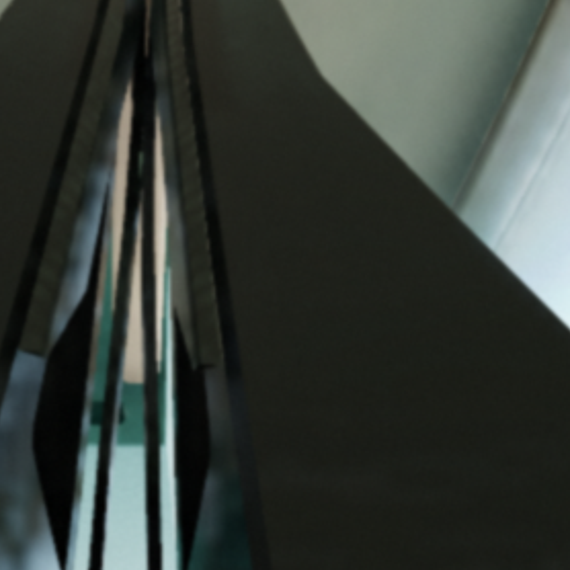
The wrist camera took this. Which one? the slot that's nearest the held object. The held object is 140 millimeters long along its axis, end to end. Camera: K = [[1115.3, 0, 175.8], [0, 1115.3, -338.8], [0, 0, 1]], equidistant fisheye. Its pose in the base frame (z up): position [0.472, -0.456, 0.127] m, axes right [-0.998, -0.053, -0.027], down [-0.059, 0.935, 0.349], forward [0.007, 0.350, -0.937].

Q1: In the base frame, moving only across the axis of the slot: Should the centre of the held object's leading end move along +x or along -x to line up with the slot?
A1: +x
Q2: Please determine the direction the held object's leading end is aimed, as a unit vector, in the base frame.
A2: [-0.02, 1.00, 0.03]
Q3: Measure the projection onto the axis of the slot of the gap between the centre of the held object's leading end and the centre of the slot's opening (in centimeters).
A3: 0.17 cm
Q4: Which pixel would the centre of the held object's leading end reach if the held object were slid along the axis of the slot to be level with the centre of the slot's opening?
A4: (136, 387)
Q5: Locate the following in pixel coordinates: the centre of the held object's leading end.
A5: (135, 380)
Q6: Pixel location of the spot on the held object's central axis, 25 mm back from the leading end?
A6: (138, 263)
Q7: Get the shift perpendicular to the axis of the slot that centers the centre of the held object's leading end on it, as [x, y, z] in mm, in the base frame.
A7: [5.1, 0.4, 4.3]
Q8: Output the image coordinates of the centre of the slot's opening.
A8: (95, 413)
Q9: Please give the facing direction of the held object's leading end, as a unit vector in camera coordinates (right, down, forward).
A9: [-0.03, 0.95, 0.32]
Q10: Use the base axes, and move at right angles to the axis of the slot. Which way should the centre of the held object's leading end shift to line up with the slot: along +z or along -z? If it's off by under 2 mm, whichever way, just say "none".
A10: +z
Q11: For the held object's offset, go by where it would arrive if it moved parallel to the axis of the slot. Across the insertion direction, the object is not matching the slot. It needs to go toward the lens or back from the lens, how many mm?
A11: Toward the lens, 3.4 mm.
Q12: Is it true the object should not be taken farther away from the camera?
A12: Yes
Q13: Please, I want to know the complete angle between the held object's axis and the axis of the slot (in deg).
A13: 4 deg
